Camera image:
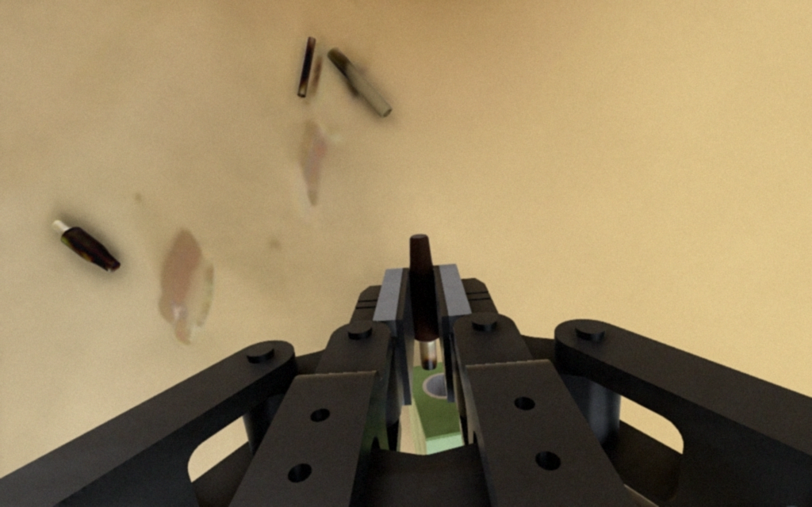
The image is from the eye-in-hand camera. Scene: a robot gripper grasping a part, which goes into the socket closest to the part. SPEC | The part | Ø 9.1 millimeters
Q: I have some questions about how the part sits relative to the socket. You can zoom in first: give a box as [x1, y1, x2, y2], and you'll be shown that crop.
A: [360, 240, 550, 430]
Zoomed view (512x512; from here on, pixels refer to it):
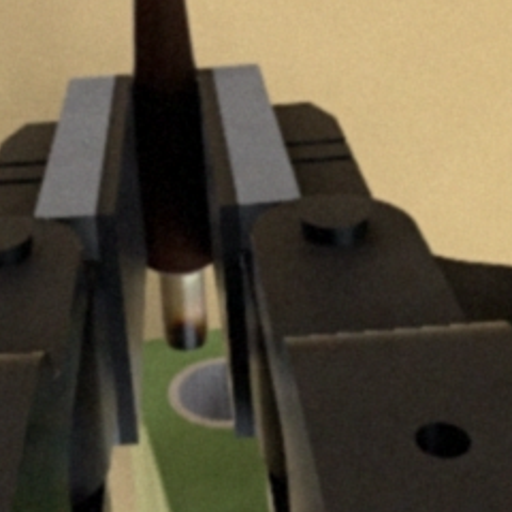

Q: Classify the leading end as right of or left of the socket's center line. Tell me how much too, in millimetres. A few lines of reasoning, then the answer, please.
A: Leading end at [186, 339], socket at [225, 390]
Gap along the axis ≈ 6.2 mm
Pushed straight in, it lands at [189, 383]
Its miss has a component of 34.9 px left
Scale that way ≈ 8.36 px/mm
Offset = 34.9 / 8.36 = 4.2 mm
Answer: left, 4.2 mm

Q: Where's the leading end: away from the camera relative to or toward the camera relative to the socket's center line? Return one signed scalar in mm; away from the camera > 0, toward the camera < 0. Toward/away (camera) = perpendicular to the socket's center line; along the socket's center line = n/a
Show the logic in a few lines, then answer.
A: Leading end at [186, 339], socket at [225, 390]
Gap along the axis ≈ 6.2 mm
Pushed straight in, it lands at [189, 383]
Its miss has a component of 9.1 px away from the camera
Scale that way ≈ 5.06 px/mm
Offset = 9.1 / 5.06 = 1.8 mm
Answer: 1.8

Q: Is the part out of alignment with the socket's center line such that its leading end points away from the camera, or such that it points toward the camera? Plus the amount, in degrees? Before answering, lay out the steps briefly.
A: If it were straight, the part would be seen about 57° from end-on
It's seen about 57° from end-on
Its rear end leans 57 - 57 = 0°
Answer: 0°

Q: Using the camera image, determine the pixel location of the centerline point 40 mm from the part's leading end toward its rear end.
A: [160, 17]

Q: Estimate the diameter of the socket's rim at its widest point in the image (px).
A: 95 px

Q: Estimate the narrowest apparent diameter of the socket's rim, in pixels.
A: 58 px

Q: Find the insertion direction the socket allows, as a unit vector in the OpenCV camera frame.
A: [0.09, 0.95, 0.30]

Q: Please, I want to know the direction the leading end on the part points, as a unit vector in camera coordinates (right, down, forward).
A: [0.09, 0.95, 0.30]

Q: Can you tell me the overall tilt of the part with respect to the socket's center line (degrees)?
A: 0°
